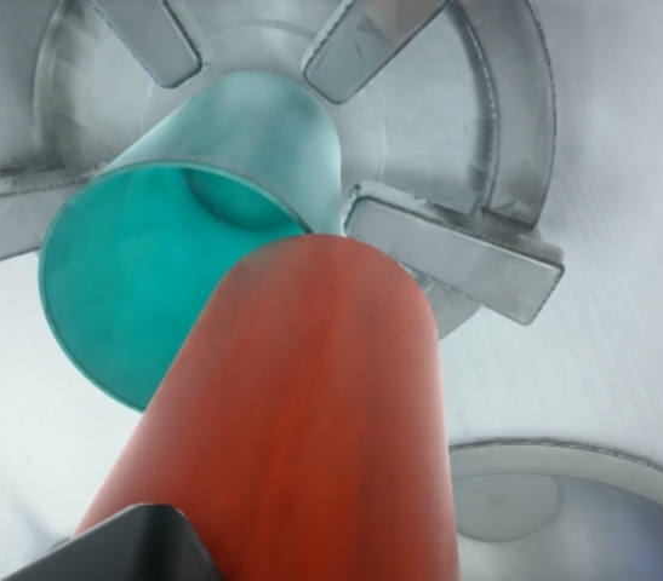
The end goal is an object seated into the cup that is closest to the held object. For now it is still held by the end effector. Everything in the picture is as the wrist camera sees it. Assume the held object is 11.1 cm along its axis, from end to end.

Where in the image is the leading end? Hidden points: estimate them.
[318, 345]
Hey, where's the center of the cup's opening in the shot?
[186, 306]
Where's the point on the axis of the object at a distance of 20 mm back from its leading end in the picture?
[305, 415]
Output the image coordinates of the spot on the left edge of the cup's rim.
[43, 260]
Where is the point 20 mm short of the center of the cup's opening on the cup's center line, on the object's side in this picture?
[151, 383]
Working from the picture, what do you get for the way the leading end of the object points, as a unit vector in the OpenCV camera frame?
[0.10, -0.37, 0.92]
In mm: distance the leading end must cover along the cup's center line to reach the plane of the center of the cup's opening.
6.5 mm
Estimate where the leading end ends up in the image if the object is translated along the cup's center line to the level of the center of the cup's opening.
[323, 322]
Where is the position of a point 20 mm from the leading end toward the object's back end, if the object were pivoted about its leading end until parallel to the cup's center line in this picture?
[302, 434]
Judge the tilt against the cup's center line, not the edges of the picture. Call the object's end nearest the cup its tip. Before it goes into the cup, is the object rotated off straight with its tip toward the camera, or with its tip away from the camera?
It's rotated with its tip away from the camera.
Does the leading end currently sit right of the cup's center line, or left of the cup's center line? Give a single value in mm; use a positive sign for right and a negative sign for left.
20.7
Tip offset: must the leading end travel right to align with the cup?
no
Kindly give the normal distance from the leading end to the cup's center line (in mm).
21.2
